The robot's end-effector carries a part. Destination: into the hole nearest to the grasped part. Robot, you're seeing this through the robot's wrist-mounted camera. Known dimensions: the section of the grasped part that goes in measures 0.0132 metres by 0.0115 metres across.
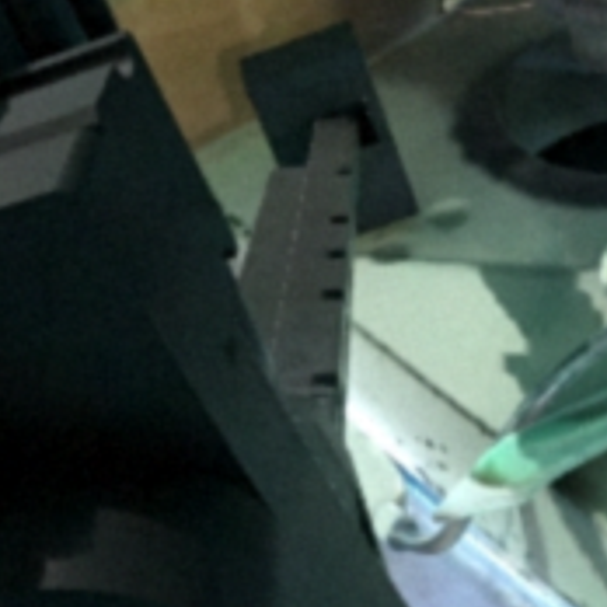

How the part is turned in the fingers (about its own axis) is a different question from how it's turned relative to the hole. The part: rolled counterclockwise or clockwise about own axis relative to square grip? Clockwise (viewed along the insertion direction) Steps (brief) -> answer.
Across its leading end, its midline runs from (318, 139) to (357, 137)
Square in the fingers, that would run from (319, 145) to (356, 131)
So it's rolled about 18° clockwise
Final answer: clockwise
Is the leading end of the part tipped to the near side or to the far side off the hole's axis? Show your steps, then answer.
Leading end at (338, 138)
50 mm back along its center line: (331, 192)
If it were straight, that would be at (372, 236)
The difference has a component of 49.0 px to the near side
At about 3.14 px/mm, that's 49.0 / 3.14 = 15.6 mm
Its rear end leans asin(15.6 / 50) = 18° that way, so its leading end points to the far side
Final answer: far side
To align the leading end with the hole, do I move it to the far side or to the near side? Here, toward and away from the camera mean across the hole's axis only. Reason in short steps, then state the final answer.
Leading end at (338, 138), hole at (349, 129)
Gap along the axis ≈ 9.1 mm
Pushed straight in, it lands at (332, 123)
Its miss has a component of 11.4 px to the near side
Scale that way ≈ 2.8 px/mm
Offset = 11.4 / 2.8 = 4.1 mm
Final answer: far side
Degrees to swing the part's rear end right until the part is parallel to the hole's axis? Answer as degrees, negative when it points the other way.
7
